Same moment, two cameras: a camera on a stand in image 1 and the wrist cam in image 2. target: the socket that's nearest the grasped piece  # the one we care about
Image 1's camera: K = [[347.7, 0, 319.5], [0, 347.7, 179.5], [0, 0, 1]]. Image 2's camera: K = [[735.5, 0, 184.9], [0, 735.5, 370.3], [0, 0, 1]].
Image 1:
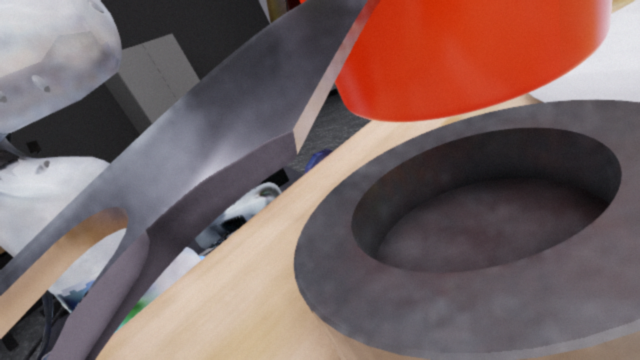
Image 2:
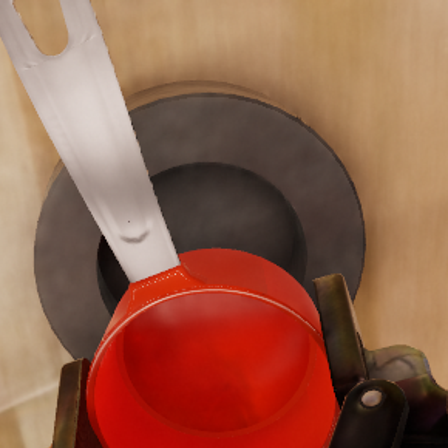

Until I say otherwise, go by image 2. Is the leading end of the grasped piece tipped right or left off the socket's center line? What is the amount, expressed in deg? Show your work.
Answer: Leading end at (215, 349)
30 mm back along its center line: (213, 402)
If it were straight, that would be at (232, 408)
The difference has a component of 16.4 px left
At about 4.12 px/mm, that's 16.4 / 4.12 = 4.0 mm
Its rear end leans asin(4.0 / 30) = 8° that way, so its leading end points right
Answer: 8° right
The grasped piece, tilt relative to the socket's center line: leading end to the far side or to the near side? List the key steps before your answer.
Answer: Leading end at (215, 349)
30 mm back along its center line: (213, 402)
If it were straight, that would be at (232, 408)
The difference has a component of 9.6 px to the near side
At about 3.42 px/mm, that's 9.6 / 3.42 = 2.8 mm
Its rear end leans asin(2.8 / 30) = 5° that way, so its leading end points to the far side
Answer: far side
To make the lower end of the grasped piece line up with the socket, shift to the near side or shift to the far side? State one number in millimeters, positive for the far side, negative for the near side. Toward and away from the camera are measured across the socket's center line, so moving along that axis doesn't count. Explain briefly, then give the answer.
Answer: Image 2: leading end at (215, 349), socket at (202, 268)
Image 1: leading end at (456, 63), socket at (462, 186)
Let g be the gap along the axis, d the offset away from image 2's camera, and s the offset to the right in image 2
s ≈ -3.3 mm
In image 2 it looks 22.4 mm out along the axis: 0.4 g + 0.92 d + 0.02 s = 22.4
In image 1 it looks 29.9 mm out along the axis: 0.87 g + 0.44 d + 0.21 s = 29.9
Solving: g = 29.2 mm, d = 11.7 mm
Answer: -11.7
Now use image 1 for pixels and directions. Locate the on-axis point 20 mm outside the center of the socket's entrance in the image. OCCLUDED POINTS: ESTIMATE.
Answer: (439, 118)
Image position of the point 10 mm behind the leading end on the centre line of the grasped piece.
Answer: (448, 23)
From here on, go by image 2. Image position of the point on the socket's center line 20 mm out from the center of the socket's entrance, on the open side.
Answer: (211, 295)
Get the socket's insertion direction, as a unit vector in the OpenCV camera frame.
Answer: [-0.10, -0.50, 0.86]
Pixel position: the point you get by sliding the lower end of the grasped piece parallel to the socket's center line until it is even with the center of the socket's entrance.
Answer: (203, 305)
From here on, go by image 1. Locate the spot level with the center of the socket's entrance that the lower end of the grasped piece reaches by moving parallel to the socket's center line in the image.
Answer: (486, 161)
